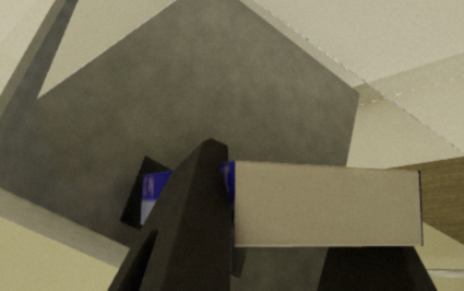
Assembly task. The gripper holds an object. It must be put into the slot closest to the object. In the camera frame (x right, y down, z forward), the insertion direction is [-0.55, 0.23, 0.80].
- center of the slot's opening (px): (193, 218)
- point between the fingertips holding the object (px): (285, 190)
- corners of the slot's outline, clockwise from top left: (145, 155), (256, 217), (239, 279), (119, 220)
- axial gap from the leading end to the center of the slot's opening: 4 mm
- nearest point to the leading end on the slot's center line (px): (204, 217)
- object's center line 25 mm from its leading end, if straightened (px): (275, 189)
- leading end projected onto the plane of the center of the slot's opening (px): (194, 203)
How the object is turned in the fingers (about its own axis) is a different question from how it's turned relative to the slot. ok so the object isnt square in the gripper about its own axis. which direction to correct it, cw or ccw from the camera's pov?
cw
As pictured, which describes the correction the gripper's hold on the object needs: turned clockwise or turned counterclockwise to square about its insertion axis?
It needs to be turned clockwise.
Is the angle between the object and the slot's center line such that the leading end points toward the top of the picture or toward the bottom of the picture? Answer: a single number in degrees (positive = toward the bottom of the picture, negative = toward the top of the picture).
-4
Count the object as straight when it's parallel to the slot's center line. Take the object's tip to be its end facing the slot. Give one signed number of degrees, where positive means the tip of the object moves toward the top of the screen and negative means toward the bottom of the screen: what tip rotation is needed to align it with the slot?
-4
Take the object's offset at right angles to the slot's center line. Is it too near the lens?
No
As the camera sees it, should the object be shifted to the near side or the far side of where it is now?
the near side
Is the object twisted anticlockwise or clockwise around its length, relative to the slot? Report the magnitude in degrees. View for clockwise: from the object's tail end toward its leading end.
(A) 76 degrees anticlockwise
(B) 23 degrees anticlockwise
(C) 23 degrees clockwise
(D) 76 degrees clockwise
B
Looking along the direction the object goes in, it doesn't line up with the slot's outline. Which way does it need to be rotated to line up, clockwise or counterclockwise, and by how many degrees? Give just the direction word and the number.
clockwise 23
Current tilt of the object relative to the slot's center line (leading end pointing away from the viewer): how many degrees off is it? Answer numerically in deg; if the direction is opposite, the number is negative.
15
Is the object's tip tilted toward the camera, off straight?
No.
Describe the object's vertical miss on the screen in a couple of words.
Too far up
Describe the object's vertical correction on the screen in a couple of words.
Move it down
